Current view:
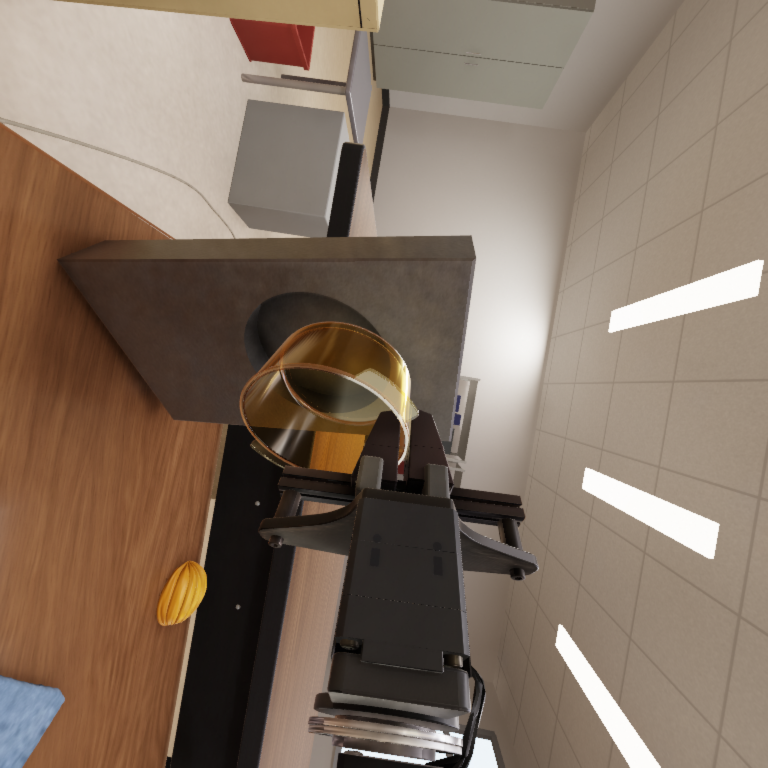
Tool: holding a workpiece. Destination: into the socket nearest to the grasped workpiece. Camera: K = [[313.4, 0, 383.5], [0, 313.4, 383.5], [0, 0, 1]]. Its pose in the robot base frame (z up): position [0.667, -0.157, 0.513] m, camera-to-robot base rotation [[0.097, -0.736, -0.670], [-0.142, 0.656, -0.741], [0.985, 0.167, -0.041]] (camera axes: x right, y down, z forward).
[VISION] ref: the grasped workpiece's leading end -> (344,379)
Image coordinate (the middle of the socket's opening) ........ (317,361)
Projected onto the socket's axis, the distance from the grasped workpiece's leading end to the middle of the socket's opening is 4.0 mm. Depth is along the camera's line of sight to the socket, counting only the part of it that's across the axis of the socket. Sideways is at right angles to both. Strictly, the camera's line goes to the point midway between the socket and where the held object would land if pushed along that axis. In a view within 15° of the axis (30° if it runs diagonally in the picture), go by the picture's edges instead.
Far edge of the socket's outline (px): (300,406)
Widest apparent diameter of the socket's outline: 153 px
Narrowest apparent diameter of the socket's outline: 112 px
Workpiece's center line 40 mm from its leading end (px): (323,432)
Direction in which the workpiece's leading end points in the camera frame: [0.17, -0.66, 0.73]
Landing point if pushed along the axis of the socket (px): (346,374)
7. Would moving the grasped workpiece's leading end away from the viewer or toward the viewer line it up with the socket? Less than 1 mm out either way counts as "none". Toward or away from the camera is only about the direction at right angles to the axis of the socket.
none
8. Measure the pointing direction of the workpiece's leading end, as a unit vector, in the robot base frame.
[0.02, -1.00, 0.03]
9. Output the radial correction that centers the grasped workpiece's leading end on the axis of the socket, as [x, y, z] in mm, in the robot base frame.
[6.1, 0.0, -17.4]
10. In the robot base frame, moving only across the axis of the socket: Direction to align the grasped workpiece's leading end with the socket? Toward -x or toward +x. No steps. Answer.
+x
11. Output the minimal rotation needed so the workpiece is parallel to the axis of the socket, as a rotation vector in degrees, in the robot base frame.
[1, 0, -1]
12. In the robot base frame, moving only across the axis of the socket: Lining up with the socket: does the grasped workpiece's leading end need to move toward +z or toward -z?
-z
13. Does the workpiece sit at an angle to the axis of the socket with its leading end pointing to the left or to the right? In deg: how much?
Right, 1 deg
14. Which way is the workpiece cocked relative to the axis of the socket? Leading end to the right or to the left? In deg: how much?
Right, 1 deg
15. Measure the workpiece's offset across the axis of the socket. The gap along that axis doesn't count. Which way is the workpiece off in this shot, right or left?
It's off to the right.
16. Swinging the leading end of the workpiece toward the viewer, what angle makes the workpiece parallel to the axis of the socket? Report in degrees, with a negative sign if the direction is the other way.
-1
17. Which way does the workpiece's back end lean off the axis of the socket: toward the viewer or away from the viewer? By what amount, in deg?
Away, 1 deg
